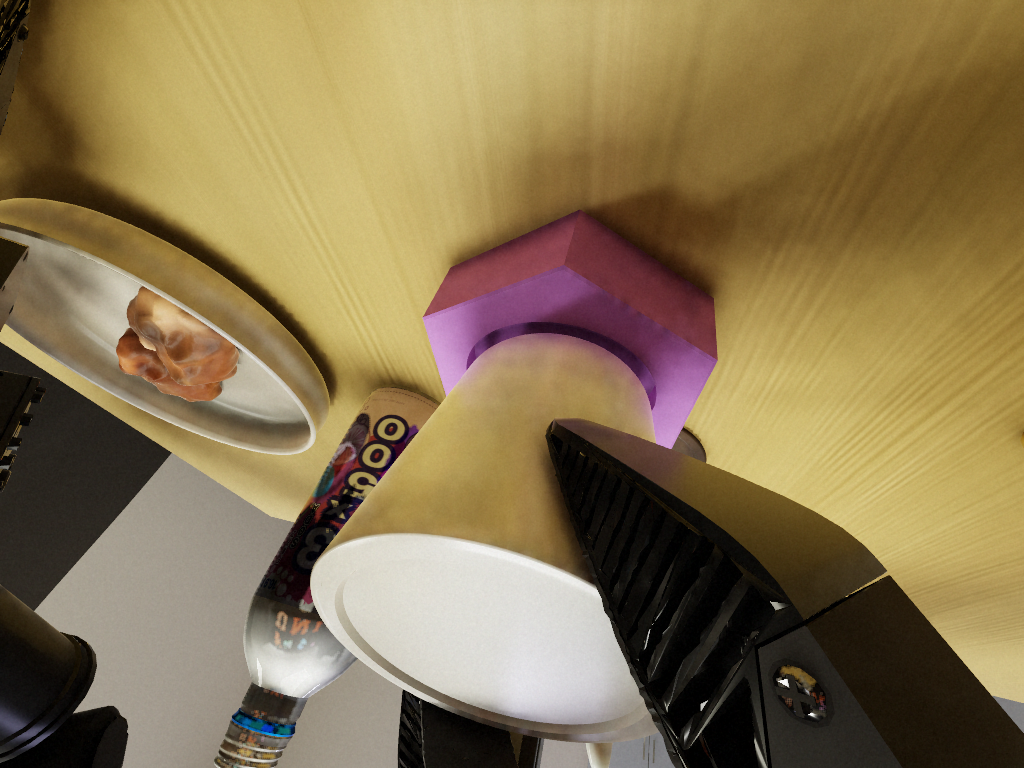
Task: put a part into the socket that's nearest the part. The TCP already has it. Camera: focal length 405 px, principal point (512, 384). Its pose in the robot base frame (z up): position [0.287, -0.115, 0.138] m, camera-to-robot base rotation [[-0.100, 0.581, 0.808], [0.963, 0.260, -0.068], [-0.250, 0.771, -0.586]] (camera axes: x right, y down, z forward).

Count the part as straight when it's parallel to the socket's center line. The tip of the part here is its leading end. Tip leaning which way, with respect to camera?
Away from the camera.
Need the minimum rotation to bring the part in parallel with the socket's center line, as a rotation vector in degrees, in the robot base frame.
[-2, 19, 0]
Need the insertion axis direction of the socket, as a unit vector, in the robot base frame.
[0.00, 0.00, -1.00]
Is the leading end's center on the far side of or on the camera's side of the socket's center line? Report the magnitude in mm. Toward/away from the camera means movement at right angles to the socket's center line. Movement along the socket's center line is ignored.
0 mm
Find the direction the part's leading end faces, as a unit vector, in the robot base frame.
[0.32, 0.03, -0.95]
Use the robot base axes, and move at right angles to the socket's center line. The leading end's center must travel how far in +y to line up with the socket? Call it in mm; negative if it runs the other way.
0
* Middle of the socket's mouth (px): (556, 390)
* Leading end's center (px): (550, 415)
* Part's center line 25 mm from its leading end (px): (540, 457)
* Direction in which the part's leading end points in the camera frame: [0.23, -0.54, 0.81]
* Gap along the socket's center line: 13 mm
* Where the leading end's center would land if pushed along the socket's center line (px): (556, 390)
